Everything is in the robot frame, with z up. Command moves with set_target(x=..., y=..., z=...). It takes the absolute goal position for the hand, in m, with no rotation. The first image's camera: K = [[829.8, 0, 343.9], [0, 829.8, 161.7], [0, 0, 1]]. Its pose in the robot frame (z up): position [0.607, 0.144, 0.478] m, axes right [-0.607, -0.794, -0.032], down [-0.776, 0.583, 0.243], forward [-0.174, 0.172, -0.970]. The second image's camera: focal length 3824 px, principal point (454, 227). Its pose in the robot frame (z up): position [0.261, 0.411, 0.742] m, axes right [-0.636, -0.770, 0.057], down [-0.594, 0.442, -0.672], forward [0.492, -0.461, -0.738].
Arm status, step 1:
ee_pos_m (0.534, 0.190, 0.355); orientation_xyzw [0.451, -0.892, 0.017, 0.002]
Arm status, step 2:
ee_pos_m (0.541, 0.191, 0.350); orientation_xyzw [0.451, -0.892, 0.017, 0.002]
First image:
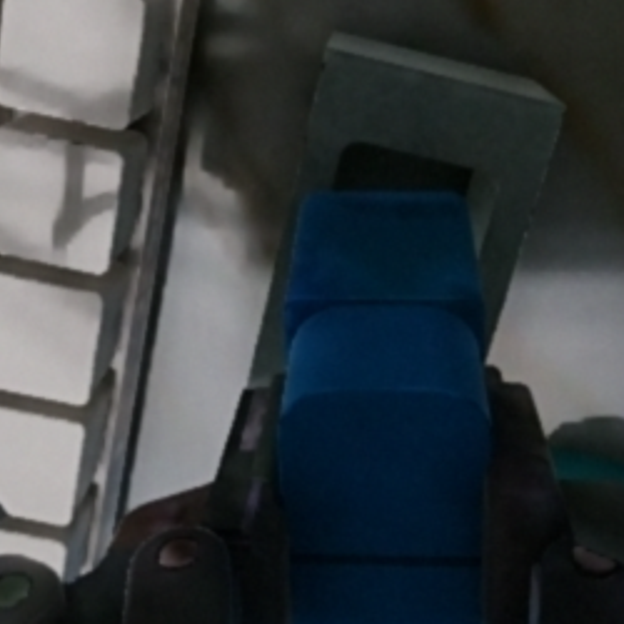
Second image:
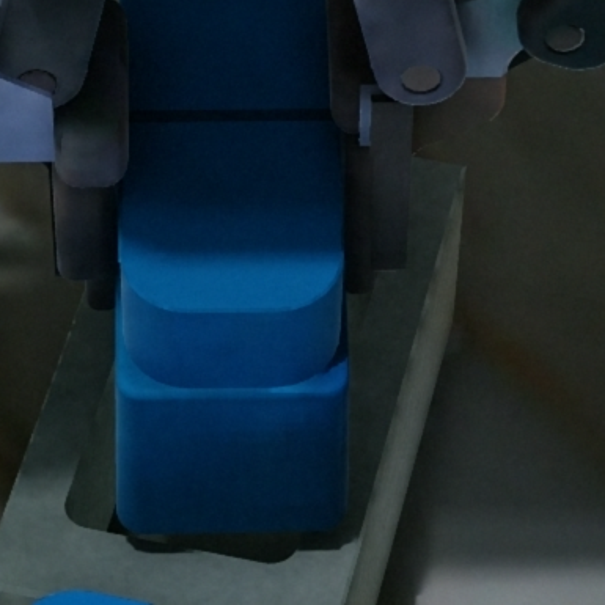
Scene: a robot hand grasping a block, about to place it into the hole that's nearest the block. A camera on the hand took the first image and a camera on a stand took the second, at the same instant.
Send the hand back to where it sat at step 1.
set_target(x=0.534, y=0.190, z=0.355)
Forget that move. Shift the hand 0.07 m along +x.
set_target(x=0.611, y=0.191, z=0.350)
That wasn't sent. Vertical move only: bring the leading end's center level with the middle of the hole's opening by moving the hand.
set_target(x=0.541, y=0.191, z=0.339)
